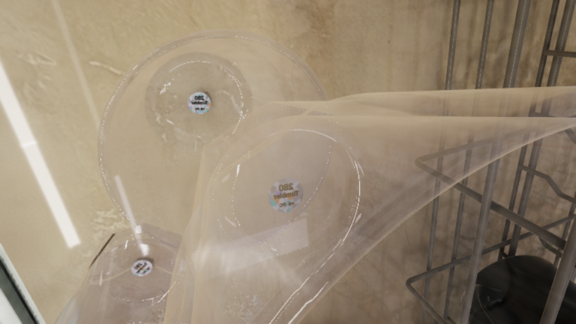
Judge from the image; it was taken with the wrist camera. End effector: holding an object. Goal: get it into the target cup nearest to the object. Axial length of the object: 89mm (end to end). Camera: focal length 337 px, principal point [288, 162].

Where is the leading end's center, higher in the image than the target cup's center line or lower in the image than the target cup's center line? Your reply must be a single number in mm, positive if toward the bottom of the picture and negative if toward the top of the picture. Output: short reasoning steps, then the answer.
Leading end at [283, 192], target cup at [231, 155]
Gap along the axis ≈ 11.4 mm
Pushed straight in, it lands at [273, 179]
Its miss has a component of 29.7 px toward the bottom of the picture
Scale that way ≈ 2.5 px/mm
Offset = 29.7 / 2.5 = 11.9 mm
Answer: 11.9
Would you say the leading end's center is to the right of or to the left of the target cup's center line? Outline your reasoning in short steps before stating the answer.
Leading end at [283, 192], target cup at [231, 155]
Gap along the axis ≈ 11.4 mm
Pushed straight in, it lands at [273, 179]
Its miss has a component of 41.1 px to the right
Scale that way ≈ 2.67 px/mm
Offset = 41.1 / 2.67 = 15.4 mm
Answer: right
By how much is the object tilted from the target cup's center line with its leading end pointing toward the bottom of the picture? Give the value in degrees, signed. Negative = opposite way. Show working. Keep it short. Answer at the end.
Leading end at [283, 192]
50 mm back along its center line: [355, 271]
If it were straight, that would be at [360, 290]
The difference has a component of 20.5 px toward the top of the picture
At about 3.57 px/mm, that's 20.5 / 3.57 = 5.7 mm
Its rear end leans asin(5.7 / 50) = 7° that way, so its leading end points toward the bottom of the picture
Answer: 7
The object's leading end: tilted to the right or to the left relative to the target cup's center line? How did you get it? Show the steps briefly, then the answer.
Leading end at [283, 192]
50 mm back along its center line: [355, 271]
If it were straight, that would be at [360, 290]
The difference has a component of 6.3 px to the left
At about 4.1 px/mm, that's 6.3 / 4.1 = 1.5 mm
Its rear end leans asin(1.5 / 50) = 2° that way, so its leading end points to the right
Answer: right
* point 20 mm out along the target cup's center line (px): [245, 178]
